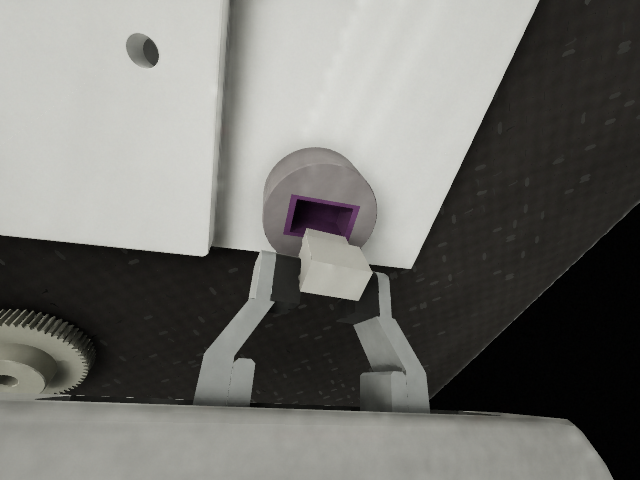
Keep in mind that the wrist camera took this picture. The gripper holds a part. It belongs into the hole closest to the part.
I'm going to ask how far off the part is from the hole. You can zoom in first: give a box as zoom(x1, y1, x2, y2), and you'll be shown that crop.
zoom(240, 170, 390, 320)
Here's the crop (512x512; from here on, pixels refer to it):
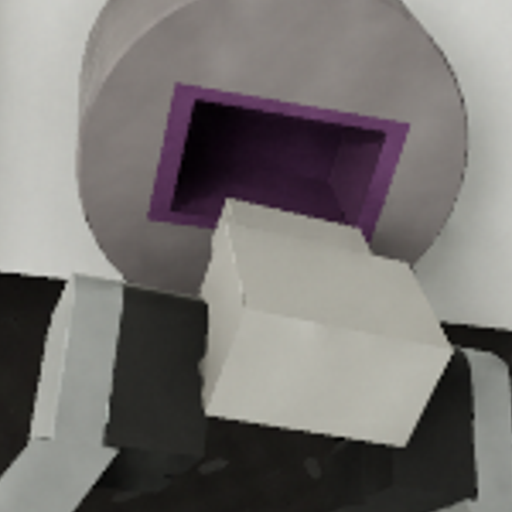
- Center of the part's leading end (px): (283, 243)
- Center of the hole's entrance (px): (278, 172)
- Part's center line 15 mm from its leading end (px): (308, 316)
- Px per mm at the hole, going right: 8.3
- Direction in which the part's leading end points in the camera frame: [-0.16, -0.50, 0.85]
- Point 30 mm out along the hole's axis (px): (326, 317)
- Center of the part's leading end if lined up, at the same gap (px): (287, 201)
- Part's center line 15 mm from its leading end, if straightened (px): (306, 318)
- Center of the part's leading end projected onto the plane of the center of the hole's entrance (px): (274, 212)

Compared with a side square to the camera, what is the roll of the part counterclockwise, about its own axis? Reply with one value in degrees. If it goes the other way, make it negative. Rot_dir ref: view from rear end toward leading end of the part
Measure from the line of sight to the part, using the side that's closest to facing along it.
-35

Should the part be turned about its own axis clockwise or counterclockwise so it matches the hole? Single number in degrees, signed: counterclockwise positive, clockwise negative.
5

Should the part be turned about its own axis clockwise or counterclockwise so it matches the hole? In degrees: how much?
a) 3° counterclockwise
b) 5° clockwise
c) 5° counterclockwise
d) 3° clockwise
c

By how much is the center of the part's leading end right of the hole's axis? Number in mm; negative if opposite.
-1.9

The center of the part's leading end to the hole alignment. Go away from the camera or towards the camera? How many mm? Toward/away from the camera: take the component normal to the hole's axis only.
5.2 mm towards

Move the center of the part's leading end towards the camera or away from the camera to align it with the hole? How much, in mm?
5.2 mm towards
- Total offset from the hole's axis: 5.5 mm
